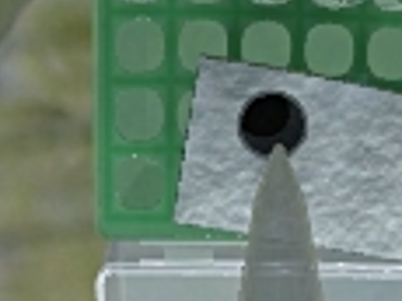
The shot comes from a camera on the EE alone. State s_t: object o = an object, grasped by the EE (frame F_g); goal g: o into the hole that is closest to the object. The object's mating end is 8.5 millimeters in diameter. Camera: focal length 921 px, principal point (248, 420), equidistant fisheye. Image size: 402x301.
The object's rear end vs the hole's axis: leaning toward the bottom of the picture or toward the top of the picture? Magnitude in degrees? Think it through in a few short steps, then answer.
Leading end at (278, 149)
50 mm back along its center line: (279, 236)
If it were straight, that would be at (301, 187)
The difference has a component of 49.8 px toward the bottom of the picture
At about 6.98 px/mm, that's 49.8 / 6.98 = 7.1 mm
Its rear end leans asin(7.1 / 50) = 8° that way, so its leading end points toward the top of the picture
Answer: 8 deg down

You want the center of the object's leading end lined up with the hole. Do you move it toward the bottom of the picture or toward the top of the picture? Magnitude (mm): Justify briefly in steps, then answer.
Leading end at (278, 149), hole at (272, 125)
Gap along the axis ≈ 9.6 mm
Pushed straight in, it lands at (275, 144)
Its miss has a component of 18.9 px toward the bottom of the picture
Scale that way ≈ 4.88 px/mm
Offset = 18.9 / 4.88 = 3.9 mm
Answer: 3.9 mm up

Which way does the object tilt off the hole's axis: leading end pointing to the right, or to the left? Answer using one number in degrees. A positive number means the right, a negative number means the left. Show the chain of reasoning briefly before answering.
Leading end at (278, 149)
50 mm back along its center line: (279, 236)
If it were straight, that would be at (301, 187)
The difference has a component of 20.7 px to the left
At about 7.11 px/mm, that's 20.7 / 7.11 = 2.9 mm
Its rear end leans asin(2.9 / 50) = 3° that way, so its leading end points to the right
Answer: 3
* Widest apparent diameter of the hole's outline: 63 px
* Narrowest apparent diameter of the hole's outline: 62 px
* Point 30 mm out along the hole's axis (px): (282, 139)
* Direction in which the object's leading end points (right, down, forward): [0.03, -0.52, 0.85]
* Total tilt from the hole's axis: 9 deg
